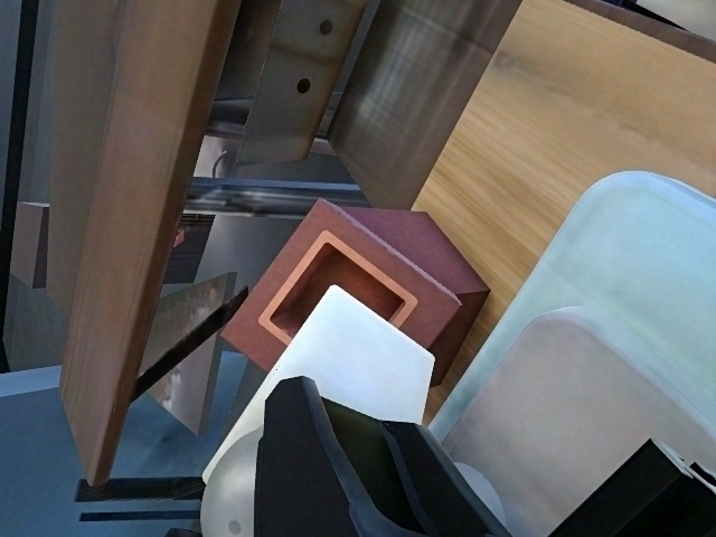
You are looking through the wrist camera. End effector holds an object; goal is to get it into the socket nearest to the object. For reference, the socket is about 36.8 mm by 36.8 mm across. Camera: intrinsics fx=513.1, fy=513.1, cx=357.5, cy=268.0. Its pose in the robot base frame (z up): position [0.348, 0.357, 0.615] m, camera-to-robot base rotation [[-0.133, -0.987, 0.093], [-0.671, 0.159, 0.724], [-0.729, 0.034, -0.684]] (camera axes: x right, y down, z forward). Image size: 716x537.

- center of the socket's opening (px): (336,311)
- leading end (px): (350,365)
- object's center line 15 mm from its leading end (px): (341,385)
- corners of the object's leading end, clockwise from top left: (334,282), (436,355), (364,445), (268,375)
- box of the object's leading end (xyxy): [268, 282, 436, 445]
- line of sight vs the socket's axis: 12°
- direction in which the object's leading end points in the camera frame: [0.14, -0.16, 0.98]
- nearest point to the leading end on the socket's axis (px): (315,328)
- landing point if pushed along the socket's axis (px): (364,341)
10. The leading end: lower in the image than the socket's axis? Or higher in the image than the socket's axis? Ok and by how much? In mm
lower, 10.8 mm
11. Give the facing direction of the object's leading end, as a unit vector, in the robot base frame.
[0.23, 0.58, -0.78]
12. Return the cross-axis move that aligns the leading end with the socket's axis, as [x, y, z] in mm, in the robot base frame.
[12.1, 5.5, 6.5]
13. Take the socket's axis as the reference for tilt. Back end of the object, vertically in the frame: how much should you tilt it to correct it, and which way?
7°, up
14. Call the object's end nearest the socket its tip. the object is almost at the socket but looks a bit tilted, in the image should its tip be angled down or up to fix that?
its tip should be angled down.
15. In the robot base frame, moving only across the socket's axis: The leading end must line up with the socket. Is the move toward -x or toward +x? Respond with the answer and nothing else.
+x
